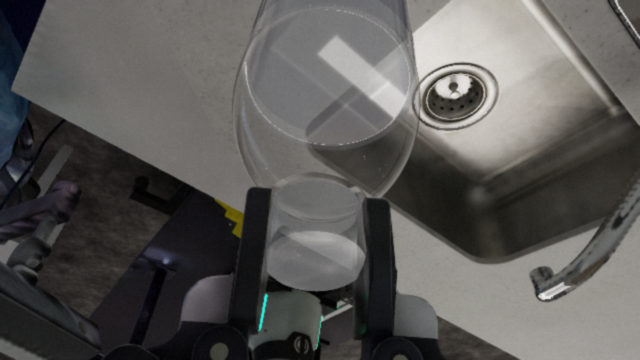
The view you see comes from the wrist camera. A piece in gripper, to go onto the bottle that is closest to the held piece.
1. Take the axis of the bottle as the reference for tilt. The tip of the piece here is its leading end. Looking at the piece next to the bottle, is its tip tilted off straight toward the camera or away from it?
Its tip is tilted off away from the camera.
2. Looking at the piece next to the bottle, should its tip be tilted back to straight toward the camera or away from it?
Its tip should be tilted back toward the camera.
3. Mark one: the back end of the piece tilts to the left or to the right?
right
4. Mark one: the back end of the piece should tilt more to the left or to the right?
left
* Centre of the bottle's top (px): [316, 212]
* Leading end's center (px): [316, 215]
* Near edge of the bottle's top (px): [319, 176]
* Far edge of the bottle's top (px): [313, 242]
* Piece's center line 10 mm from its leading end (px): [315, 241]
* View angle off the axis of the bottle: 52.7 degrees
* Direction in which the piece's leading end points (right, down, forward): [0.01, -0.69, 0.72]
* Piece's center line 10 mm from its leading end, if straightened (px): [313, 242]
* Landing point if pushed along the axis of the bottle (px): [316, 211]
